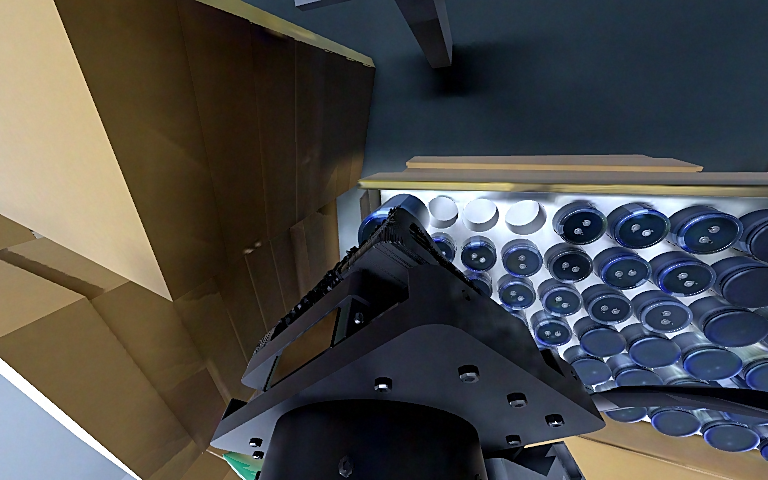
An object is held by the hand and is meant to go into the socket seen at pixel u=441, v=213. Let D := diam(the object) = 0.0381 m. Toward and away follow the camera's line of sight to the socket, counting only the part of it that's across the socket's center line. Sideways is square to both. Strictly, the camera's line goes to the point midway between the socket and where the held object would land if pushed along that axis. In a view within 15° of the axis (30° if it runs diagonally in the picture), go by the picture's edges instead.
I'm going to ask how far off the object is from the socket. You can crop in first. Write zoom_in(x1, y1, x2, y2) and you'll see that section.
zoom_in(360, 110, 490, 240)
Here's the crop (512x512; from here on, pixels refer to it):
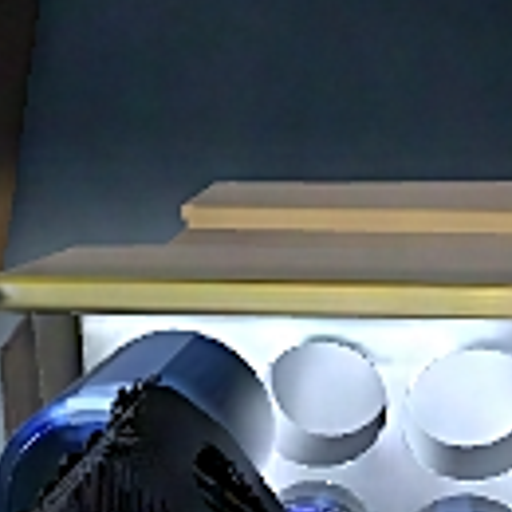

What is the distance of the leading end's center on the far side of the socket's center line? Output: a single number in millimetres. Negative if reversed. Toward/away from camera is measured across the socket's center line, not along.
-16.3

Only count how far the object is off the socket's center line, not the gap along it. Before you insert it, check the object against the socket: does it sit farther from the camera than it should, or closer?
Closer

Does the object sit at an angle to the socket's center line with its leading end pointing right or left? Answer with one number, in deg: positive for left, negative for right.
0

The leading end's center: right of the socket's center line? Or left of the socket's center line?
Left

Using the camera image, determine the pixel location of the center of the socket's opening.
(319, 407)

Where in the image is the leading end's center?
(178, 424)

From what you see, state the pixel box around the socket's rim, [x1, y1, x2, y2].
[255, 343, 388, 468]

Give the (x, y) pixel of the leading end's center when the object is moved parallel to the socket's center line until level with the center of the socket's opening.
(263, 317)
